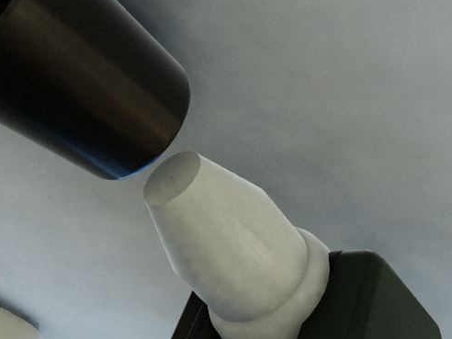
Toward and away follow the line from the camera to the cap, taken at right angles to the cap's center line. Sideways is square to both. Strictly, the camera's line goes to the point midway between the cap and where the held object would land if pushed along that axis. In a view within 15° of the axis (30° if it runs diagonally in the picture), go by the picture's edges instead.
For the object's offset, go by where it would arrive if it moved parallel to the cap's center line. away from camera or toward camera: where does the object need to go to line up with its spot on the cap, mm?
away from camera, 3.0 mm

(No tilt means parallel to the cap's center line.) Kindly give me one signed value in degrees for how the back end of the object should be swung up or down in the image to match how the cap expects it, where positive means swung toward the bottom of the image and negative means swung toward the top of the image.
-11°

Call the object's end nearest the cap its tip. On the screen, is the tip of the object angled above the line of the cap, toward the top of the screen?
Yes

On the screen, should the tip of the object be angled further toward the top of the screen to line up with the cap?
No

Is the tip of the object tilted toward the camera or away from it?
away

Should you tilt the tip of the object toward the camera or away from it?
toward

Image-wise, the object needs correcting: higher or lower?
Higher
